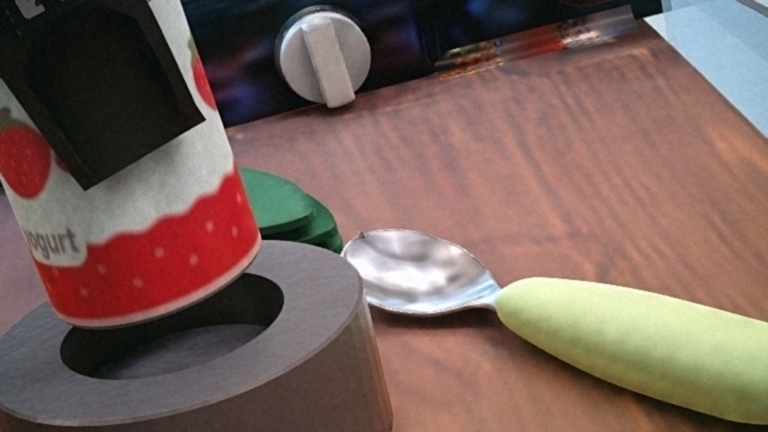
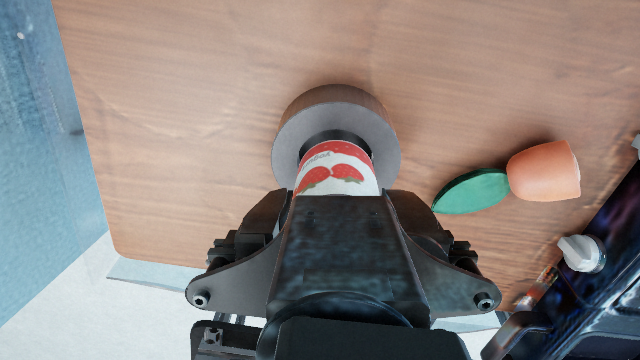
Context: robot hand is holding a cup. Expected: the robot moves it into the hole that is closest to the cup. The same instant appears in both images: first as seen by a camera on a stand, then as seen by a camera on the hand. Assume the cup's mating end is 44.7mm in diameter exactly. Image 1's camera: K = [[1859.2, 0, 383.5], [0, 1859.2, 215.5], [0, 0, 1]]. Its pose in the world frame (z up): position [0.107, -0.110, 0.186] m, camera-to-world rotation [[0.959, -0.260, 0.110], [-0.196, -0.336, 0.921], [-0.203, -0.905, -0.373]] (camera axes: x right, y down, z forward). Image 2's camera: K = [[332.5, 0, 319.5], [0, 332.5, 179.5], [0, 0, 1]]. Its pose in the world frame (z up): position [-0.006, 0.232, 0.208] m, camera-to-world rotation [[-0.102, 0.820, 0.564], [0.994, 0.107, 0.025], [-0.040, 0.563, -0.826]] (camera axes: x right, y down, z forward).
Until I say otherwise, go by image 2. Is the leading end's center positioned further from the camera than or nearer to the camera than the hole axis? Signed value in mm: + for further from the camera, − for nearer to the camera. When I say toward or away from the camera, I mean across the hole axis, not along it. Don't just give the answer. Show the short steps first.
Image 2: leading end at (335, 174), hole at (335, 164)
Image 1: leading end at (159, 274), hole at (172, 322)
Let g be the gap along the axis, d the offset away from image 2's camera, and s the offset to the right in image 2
s ≈ 0.4 mm
In image 2 it looks 5.8 mm out along the axis: 0.52 g + 0.85 d = 5.8
In image 1 it looks 10.2 mm out along the axis: 0.92 g + 0.04 d + 0.4 s = 10.2
Solving: g = 10.9 mm, d = 0.2 mm
Answer: 0.2

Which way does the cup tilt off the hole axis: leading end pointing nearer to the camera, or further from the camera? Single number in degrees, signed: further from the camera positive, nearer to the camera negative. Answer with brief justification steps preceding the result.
Leading end at (335, 174)
20 mm back along its center line: (335, 191)
If it were straight, that would be at (335, 194)
The difference has a component of 2.5 px nearer to the camera
At about 1.48 px/mm, that's 2.5 / 1.48 = 1.7 mm
Its tail end leans asin(1.7 / 20) = 5° that way, so its leading end points further from the camera
Answer: 5

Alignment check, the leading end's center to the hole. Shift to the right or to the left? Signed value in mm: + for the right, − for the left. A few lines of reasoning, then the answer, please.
Leading end at (335, 174), hole at (335, 164)
Gap along the axis ≈ 11.0 mm
Pushed straight in, it lands at (335, 164)
Its miss has a component of 0.6 px to the right
Scale that way ≈ 1.61 px/mm
Offset = 0.6 / 1.61 = 0.4 mm
Answer: -0.4

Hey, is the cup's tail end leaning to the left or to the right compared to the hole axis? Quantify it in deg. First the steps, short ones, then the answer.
Leading end at (335, 174)
20 mm back along its center line: (335, 191)
If it were straight, that would be at (335, 194)
The difference has a component of 0.3 px to the right
At about 1.84 px/mm, that's 0.3 / 1.84 = 0.2 mm
Its tail end leans asin(0.2 / 20) = 1° that way, so its leading end points to the left
Answer: 1° right

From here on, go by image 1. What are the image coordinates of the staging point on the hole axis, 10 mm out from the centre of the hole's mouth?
(160, 279)

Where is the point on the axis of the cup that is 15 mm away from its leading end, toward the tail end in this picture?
(134, 210)

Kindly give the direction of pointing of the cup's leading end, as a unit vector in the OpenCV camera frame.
[0.28, 0.88, 0.38]

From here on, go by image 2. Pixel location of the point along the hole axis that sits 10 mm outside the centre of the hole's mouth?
(335, 173)

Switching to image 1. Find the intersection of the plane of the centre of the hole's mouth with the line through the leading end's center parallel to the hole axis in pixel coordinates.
(172, 322)
